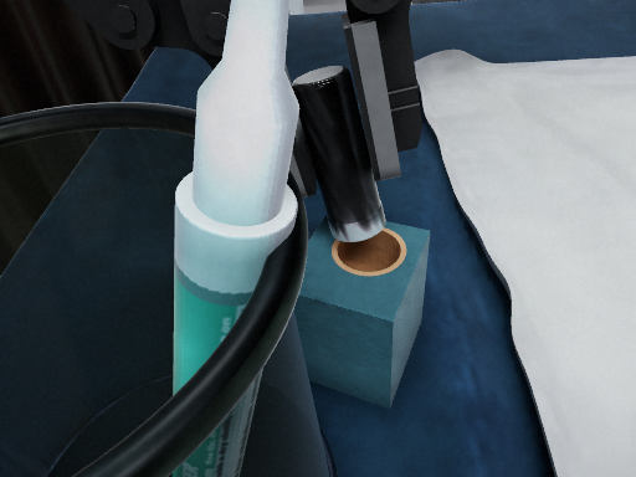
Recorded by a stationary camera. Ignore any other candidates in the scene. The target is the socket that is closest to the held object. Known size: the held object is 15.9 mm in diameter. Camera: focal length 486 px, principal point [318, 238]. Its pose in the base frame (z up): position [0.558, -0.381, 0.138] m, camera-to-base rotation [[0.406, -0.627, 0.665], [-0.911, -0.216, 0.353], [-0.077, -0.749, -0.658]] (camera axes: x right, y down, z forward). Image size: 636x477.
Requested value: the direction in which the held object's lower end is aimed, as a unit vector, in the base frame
[-0.07, -0.23, -0.97]
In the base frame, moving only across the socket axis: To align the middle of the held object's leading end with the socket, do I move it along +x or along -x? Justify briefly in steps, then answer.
Move right ≈ 2.8 mm, along [0.35, -0.93, 0.00]
Move to the far side ≈ -4.4 mm, along [0.93, 0.35, 0.00]
x: 2.8 × 0.35 + -4.4 × 0.93 = -3.1 mm
Answer: -x
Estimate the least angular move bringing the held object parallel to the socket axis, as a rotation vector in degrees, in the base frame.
[13, -4, 0]
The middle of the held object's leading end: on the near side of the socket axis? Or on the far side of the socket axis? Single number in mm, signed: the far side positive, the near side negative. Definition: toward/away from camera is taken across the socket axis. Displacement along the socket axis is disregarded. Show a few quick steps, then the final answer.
Lower end at [358, 227], socket at [368, 249]
Gap along the axis ≈ 4.7 mm
Pushed straight in, it lands at [358, 239]
Its miss has a component of 10.2 px to the far side
Scale that way ≈ 2.3 px/mm
Offset = 10.2 / 2.3 = 4.4 mm
Answer: +4.4
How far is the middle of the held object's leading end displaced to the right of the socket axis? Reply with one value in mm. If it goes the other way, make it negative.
-2.8
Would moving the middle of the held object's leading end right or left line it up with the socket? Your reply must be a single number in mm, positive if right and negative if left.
+2.8
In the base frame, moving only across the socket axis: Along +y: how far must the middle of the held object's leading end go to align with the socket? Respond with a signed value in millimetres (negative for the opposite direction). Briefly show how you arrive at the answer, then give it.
Move right ≈ 2.8 mm, along [0.35, -0.93, 0.00]
Move to the far side ≈ -4.4 mm, along [0.93, 0.35, 0.00]
y: 2.8 × -0.93 + -4.4 × 0.35 = -4.1 mm
Answer: -4.1
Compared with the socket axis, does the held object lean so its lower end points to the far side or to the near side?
Near side
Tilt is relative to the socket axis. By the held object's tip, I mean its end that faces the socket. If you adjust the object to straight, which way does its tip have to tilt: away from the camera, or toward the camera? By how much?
Away from the camera, 9 degrees
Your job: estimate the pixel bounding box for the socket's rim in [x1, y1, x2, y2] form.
[337, 228, 400, 271]
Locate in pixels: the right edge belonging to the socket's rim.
[400, 248]
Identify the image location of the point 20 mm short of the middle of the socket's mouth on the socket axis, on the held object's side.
[368, 193]
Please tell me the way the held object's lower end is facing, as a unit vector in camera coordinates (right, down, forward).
[0.26, 0.82, 0.51]
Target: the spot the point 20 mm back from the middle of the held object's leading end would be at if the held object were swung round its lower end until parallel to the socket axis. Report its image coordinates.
[356, 168]
